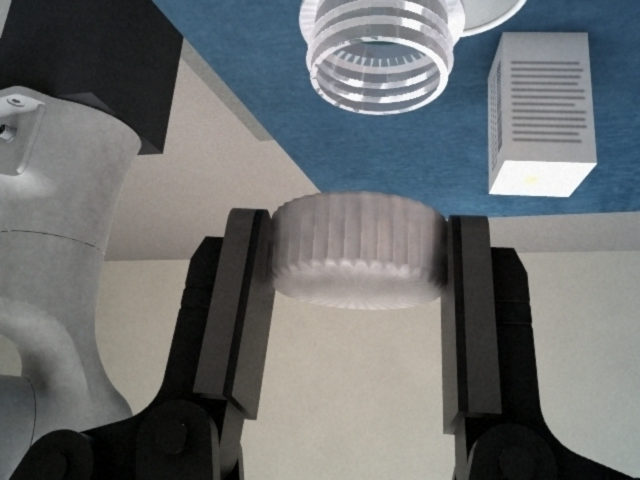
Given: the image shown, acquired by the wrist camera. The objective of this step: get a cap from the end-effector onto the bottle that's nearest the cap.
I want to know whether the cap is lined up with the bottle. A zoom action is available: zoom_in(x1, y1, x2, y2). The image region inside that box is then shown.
zoom_in(200, 0, 560, 360)
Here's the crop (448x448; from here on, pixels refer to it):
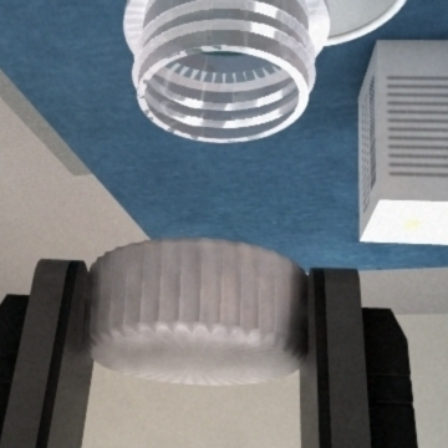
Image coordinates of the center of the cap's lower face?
(198, 281)
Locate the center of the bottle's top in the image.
(221, 100)
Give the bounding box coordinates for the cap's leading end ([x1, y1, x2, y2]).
[88, 236, 311, 315]
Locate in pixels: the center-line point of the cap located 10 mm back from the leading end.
(195, 338)
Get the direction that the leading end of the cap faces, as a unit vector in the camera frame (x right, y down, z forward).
[0.07, -0.94, 0.32]
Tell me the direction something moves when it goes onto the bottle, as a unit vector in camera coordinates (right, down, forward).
[0.08, -0.95, 0.30]
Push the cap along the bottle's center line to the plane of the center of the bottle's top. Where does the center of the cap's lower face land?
(208, 107)
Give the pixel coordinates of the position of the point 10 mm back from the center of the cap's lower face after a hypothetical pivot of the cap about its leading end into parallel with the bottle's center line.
(194, 339)
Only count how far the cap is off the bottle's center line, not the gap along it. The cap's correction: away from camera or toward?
Toward the camera.
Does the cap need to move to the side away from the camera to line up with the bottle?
No
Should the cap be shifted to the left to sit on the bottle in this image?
No
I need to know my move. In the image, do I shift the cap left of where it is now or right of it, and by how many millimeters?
Right of it, 2.2 mm
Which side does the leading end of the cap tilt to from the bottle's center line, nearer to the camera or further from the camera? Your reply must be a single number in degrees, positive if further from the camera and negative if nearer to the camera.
1
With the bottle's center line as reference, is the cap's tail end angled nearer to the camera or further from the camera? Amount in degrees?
1° nearer
